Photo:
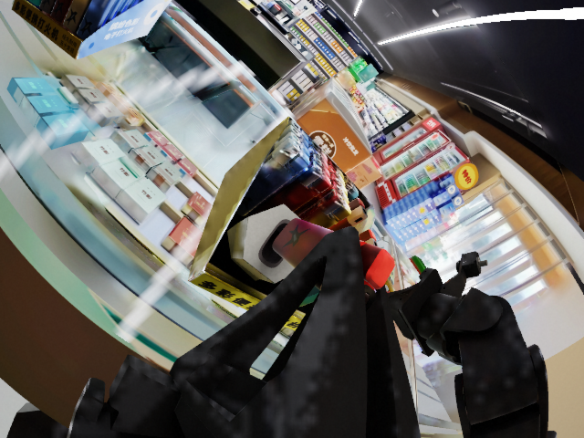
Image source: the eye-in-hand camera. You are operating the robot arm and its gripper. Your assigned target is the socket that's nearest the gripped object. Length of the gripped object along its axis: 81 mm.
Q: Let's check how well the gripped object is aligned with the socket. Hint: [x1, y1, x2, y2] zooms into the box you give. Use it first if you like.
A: [250, 180, 350, 280]
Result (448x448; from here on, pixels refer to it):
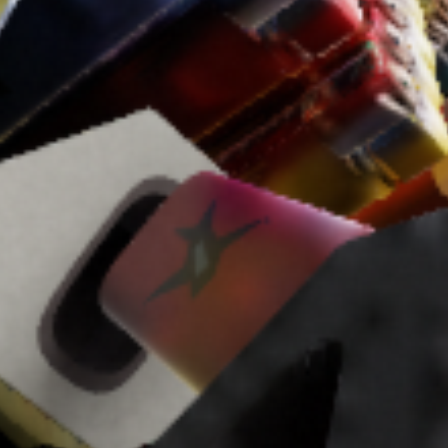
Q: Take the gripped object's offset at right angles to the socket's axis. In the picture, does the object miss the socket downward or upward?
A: It misses upward in the picture.
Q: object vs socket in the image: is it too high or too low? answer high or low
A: high
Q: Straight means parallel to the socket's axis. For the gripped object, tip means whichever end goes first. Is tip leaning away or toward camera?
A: away
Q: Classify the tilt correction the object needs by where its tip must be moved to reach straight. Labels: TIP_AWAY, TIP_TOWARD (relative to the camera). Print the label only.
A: TIP_TOWARD
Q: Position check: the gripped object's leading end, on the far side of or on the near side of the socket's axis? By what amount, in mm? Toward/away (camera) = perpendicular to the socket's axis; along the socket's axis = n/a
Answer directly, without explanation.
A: 3.5 mm to the far side
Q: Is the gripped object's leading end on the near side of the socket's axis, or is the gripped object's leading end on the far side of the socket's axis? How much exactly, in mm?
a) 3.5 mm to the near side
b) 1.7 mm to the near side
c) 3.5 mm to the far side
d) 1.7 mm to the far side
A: c
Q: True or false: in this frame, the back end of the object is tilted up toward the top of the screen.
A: False
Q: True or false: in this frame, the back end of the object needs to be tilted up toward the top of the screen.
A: True
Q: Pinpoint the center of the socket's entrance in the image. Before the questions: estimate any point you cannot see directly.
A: (130, 283)
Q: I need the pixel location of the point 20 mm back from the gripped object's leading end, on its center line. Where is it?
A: (223, 281)
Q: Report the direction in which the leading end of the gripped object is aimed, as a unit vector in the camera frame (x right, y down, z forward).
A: [-0.35, -0.14, 0.93]
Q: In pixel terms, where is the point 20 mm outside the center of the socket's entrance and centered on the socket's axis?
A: (190, 275)
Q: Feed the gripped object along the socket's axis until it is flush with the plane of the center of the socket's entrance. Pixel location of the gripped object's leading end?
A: (149, 251)
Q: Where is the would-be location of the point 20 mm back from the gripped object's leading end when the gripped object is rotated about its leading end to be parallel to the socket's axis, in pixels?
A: (232, 234)
